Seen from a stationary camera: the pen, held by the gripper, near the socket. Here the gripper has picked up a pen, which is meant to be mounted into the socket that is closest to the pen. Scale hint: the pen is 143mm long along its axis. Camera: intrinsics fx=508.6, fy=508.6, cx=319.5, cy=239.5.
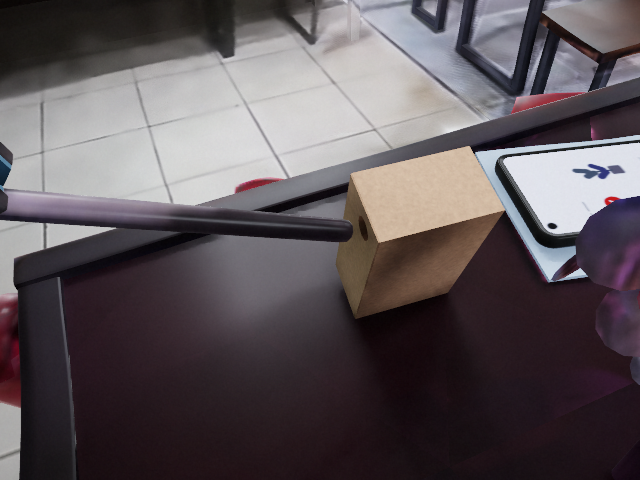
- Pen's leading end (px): (348, 231)
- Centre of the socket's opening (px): (363, 228)
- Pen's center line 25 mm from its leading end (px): (286, 226)
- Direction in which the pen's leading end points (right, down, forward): [0.87, 0.06, 0.48]
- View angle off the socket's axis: 75°
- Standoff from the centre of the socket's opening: 6 mm
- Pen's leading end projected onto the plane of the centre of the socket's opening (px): (363, 227)
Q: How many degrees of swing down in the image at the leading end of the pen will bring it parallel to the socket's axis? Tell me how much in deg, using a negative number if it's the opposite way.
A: -16
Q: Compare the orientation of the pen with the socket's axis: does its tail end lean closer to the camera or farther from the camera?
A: Closer
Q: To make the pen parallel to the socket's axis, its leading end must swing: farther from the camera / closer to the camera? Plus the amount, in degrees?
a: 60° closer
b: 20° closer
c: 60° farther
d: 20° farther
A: b
